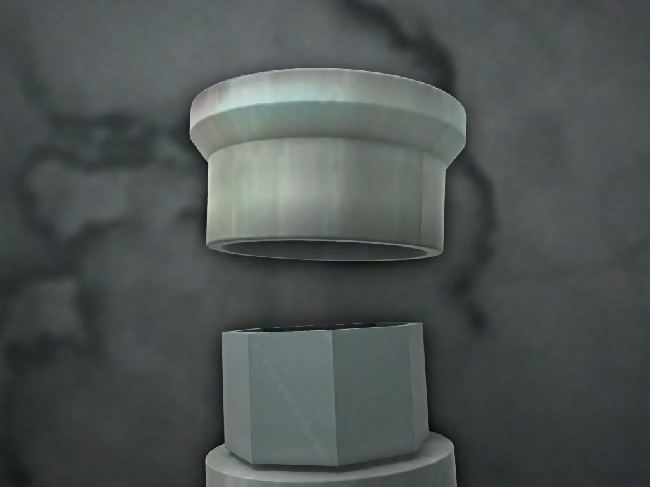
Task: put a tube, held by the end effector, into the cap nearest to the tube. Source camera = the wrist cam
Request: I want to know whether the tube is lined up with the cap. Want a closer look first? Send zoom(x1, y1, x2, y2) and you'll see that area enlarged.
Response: zoom(150, 107, 530, 487)
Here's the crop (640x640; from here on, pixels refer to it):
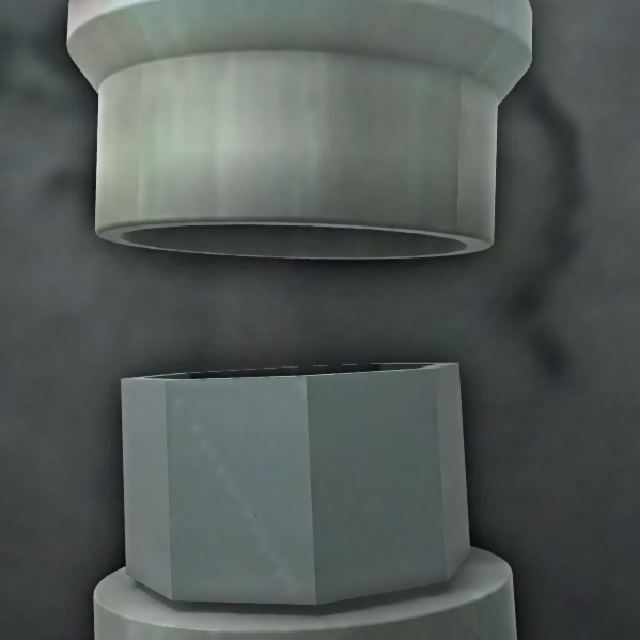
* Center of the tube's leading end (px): (291, 369)
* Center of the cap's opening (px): (294, 243)
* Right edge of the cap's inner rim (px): (467, 248)
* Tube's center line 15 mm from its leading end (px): (302, 587)
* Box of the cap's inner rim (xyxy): [121, 224, 467, 257]
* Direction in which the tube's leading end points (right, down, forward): [-0.05, -0.99, 0.11]
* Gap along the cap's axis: 9.1 mm
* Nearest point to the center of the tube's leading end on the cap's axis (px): (290, 369)
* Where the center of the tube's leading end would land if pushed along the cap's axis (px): (295, 241)
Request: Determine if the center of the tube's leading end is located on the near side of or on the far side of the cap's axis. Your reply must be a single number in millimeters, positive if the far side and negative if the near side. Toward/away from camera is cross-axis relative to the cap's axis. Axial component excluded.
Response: -1.6
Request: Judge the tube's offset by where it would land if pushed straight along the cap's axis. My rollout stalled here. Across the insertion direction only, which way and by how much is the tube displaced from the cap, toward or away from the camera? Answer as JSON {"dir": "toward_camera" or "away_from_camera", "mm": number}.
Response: {"dir": "toward_camera", "mm": 1.6}
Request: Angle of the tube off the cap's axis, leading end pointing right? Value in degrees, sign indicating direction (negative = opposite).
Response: -5
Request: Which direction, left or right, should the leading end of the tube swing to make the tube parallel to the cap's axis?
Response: Right
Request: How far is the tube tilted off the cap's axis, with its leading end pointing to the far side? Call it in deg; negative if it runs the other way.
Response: 0
